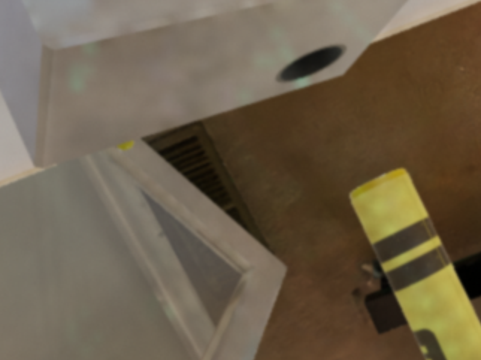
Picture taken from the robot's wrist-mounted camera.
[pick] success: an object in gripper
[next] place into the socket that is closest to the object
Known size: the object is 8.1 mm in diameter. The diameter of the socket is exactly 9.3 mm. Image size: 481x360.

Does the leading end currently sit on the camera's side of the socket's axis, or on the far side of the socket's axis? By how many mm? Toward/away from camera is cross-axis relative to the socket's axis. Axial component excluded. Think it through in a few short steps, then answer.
Leading end at [376, 180], socket at [311, 63]
Gap along the axis ≈ 19.0 mm
Pushed straight in, it lands at [312, 53]
Its miss has a component of 8.8 px towards the camera
Scale that way ≈ 2.18 px/mm
Offset = 8.8 / 2.18 = 4.0 mm
=> 4.0 mm to the camera's side

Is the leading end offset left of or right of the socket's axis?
Right

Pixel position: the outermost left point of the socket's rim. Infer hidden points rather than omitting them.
[280, 78]

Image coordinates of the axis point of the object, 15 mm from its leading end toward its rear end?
[426, 286]

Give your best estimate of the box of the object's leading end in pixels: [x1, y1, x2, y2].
[347, 166, 404, 194]

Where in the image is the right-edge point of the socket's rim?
[342, 49]

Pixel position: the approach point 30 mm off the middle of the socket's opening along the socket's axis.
[410, 258]

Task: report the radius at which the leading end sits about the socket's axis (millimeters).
4.1

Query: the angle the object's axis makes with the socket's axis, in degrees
2
